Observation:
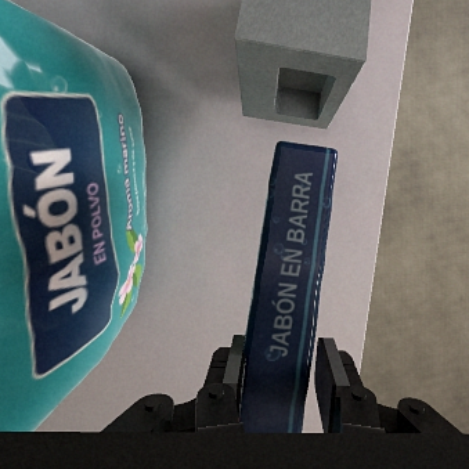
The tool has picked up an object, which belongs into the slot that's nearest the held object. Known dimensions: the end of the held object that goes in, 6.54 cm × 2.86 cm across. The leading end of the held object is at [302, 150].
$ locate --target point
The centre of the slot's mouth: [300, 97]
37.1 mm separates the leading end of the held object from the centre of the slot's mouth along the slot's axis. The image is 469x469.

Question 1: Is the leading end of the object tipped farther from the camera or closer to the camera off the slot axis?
Closer

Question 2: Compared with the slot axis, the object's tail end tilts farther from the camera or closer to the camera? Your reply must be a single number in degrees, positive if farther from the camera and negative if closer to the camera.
9

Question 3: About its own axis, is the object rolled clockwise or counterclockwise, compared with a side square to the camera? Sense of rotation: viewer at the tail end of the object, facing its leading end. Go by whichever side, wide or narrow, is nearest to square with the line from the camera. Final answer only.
Clockwise

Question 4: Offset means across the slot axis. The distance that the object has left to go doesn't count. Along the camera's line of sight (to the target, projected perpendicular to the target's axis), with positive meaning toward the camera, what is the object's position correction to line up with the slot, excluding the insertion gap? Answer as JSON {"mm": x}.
{"mm": -18}

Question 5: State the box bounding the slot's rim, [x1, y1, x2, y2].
[272, 66, 337, 120]

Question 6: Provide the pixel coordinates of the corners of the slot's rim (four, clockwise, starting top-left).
[278, 66], [337, 76], [317, 120], [272, 113]

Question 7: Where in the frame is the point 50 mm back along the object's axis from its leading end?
[287, 249]

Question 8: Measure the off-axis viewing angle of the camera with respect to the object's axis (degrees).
84°

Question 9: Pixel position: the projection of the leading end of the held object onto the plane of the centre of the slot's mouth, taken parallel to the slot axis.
[310, 85]

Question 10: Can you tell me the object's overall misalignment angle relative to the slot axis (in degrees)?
9°
